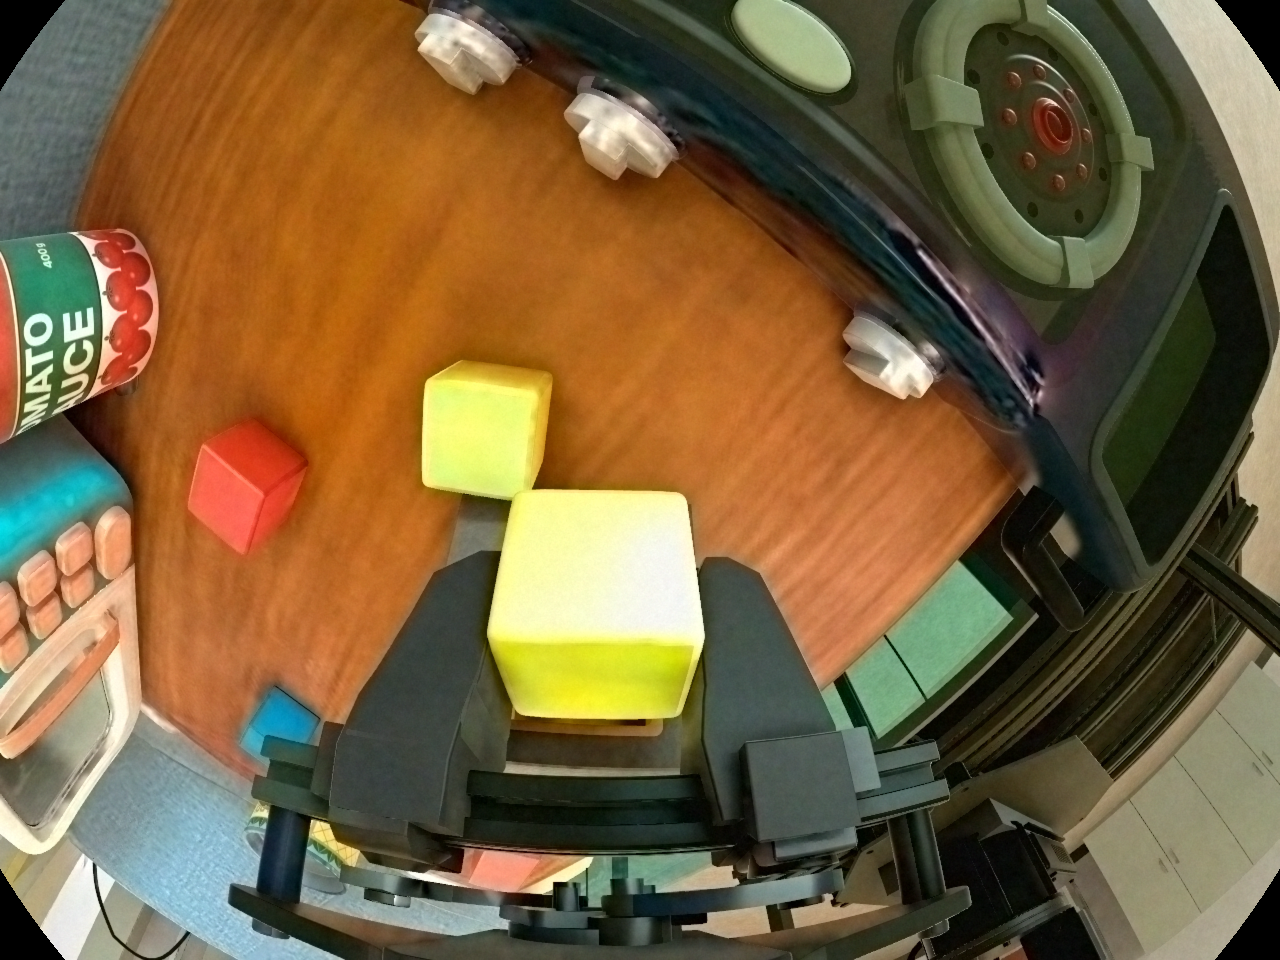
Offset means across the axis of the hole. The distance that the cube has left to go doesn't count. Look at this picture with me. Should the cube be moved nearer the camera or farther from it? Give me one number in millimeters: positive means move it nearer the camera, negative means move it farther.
-6.3 mm
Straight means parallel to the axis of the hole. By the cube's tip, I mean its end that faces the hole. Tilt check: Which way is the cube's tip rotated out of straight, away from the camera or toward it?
The tip is rotated 8° toward the camera.
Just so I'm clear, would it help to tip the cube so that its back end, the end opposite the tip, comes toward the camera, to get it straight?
Yes
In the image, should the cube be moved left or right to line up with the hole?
Left
